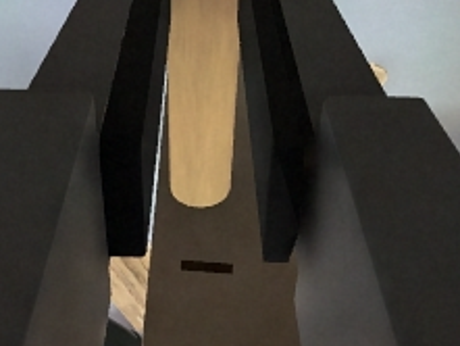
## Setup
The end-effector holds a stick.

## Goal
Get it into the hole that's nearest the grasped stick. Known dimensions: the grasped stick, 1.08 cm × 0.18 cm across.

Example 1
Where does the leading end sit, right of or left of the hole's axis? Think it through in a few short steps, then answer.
Leading end at [199, 204], hole at [207, 267]
Gap along the axis ≈ 26.1 mm
Pushed straight in, it lands at [187, 283]
Its miss has a component of 16.8 px left
Scale that way ≈ 4.68 px/mm
Offset = 16.8 / 4.68 = 3.6 mm
Answer: left

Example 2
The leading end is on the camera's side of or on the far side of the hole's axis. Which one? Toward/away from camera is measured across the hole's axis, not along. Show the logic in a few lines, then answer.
Leading end at [199, 204], hole at [207, 267]
Gap along the axis ≈ 26.1 mm
Pushed straight in, it lands at [187, 283]
Its miss has a component of 19.8 px towards the camera
Scale that way ≈ 4.33 px/mm
Offset = 19.8 / 4.33 = 4.6 mm
Answer: camera's side

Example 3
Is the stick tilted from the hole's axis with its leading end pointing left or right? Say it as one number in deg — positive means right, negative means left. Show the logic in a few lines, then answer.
Leading end at [199, 204]
30 mm back along its center line: [202, 80]
If it were straight, that would be at [219, 81]
The difference has a component of 16.8 px left
At about 6.4 px/mm, that's 16.8 / 6.4 = 2.6 mm
Its back end leans asin(2.6 / 30) = 5° that way, so its leading end points right
Answer: 5
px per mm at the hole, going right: 4.6
